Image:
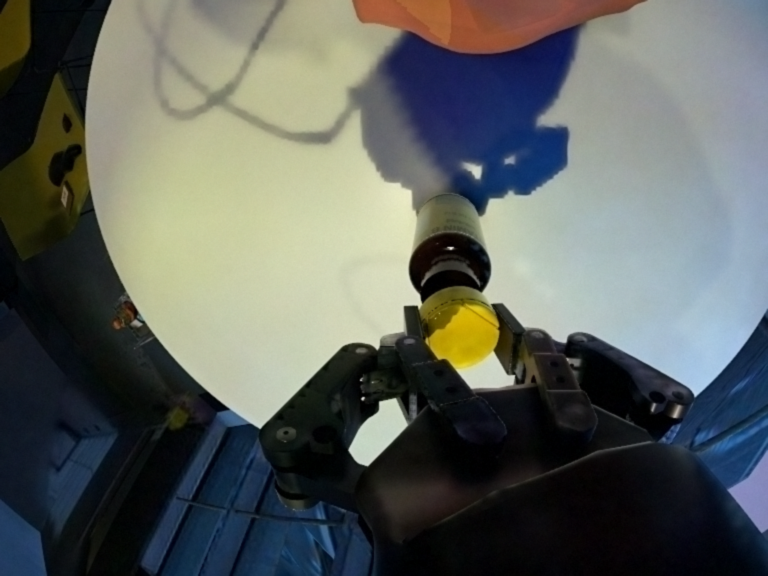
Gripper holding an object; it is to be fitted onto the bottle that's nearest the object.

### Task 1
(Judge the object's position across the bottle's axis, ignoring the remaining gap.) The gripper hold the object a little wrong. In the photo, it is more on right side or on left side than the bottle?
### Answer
Right side
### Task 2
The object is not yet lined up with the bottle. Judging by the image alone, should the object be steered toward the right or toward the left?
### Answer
Toward the left
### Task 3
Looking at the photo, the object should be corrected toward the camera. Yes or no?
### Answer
Yes
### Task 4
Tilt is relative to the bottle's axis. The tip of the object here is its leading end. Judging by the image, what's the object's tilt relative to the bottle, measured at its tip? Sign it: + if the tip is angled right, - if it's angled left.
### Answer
-10°
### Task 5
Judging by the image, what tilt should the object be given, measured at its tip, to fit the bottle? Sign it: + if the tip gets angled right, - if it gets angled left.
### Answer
10°
